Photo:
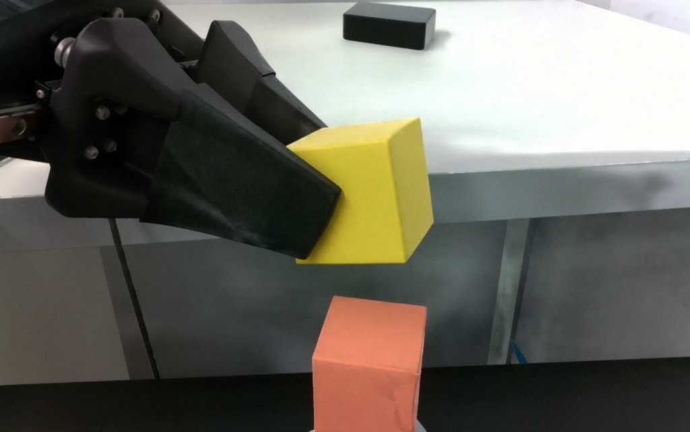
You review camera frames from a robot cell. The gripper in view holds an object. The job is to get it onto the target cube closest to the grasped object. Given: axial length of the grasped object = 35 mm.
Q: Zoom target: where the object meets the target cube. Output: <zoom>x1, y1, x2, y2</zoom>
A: <zoom>160, 32, 560, 432</zoom>
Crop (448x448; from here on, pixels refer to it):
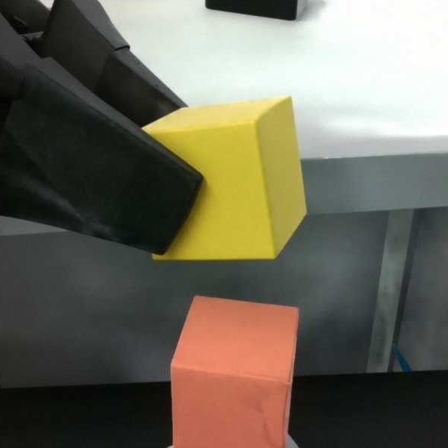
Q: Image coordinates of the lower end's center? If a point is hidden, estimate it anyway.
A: [233, 236]
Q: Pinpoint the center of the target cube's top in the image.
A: [238, 333]
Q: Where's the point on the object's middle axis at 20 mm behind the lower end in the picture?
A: [222, 167]
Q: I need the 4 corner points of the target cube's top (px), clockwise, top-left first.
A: [193, 293], [299, 306], [292, 381], [169, 365]
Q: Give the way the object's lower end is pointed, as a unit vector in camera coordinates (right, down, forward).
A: [0.16, 0.95, 0.28]
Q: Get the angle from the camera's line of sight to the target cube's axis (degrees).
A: 50
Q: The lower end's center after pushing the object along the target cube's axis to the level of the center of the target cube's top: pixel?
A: [230, 337]
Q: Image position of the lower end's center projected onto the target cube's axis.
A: [242, 233]
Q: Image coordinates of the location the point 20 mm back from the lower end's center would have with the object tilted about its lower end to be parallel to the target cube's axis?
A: [235, 171]
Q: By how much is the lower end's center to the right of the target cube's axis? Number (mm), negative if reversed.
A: -2
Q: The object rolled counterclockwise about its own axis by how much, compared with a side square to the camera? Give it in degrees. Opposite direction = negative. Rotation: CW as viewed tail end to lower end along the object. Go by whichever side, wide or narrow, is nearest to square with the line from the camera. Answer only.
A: -22
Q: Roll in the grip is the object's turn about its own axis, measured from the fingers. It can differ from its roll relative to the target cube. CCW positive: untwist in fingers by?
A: +7°
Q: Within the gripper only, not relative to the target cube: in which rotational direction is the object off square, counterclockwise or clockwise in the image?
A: Clockwise
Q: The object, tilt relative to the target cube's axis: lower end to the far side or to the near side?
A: near side
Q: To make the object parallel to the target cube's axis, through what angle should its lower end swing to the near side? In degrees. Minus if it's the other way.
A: -12
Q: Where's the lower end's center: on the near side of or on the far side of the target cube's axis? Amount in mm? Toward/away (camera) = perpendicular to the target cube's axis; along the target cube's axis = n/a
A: 2 mm to the near side
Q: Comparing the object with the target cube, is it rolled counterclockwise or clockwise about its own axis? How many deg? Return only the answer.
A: 10 degrees clockwise
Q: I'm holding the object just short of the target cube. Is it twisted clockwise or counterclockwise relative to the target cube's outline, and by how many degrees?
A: Clockwise, 10 degrees.
